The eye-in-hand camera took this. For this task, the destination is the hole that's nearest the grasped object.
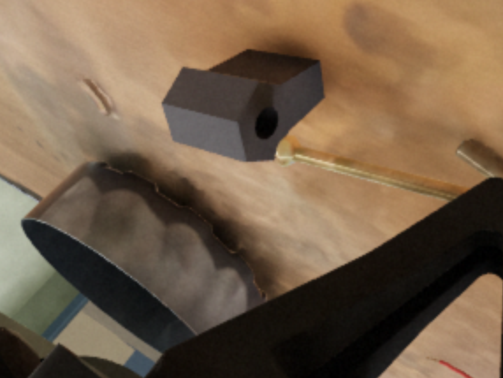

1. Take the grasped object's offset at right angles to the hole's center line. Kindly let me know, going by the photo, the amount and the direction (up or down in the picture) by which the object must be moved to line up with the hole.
Up, 6 mm
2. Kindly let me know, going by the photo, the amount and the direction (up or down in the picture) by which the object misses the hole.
Down, 6 mm
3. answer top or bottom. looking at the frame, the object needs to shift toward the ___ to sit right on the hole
top
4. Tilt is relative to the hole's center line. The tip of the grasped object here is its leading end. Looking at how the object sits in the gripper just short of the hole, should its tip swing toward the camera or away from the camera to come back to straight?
Its tip should swing 3° away from the camera.
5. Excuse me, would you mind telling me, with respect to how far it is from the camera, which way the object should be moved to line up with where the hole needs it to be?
Farther from the camera
